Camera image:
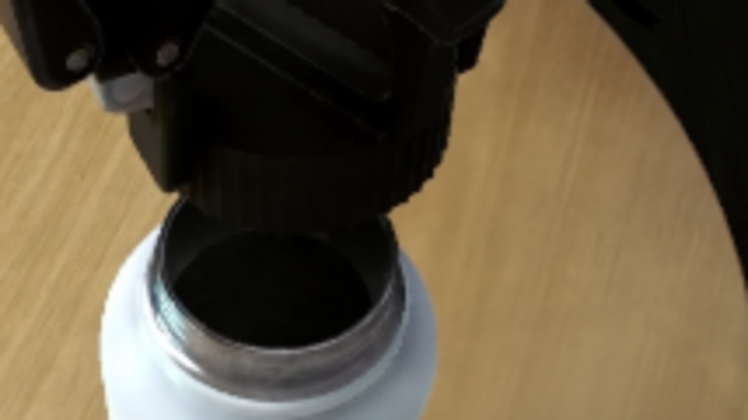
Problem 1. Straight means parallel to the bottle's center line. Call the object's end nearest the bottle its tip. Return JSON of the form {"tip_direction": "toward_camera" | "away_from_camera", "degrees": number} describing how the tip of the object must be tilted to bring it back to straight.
{"tip_direction": "away_from_camera", "degrees": 7.8}
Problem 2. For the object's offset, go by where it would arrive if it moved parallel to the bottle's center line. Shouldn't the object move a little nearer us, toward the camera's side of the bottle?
Yes
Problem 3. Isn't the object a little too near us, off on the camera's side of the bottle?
No
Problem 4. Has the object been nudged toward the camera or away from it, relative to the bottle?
Away from it
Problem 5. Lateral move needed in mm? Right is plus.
-2.0 mm
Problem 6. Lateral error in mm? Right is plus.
2.0 mm
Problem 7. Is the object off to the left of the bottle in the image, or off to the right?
It's off to the right.
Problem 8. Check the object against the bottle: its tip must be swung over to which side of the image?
Left
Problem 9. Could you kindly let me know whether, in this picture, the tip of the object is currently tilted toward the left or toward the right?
The tip is tilted toward the right.
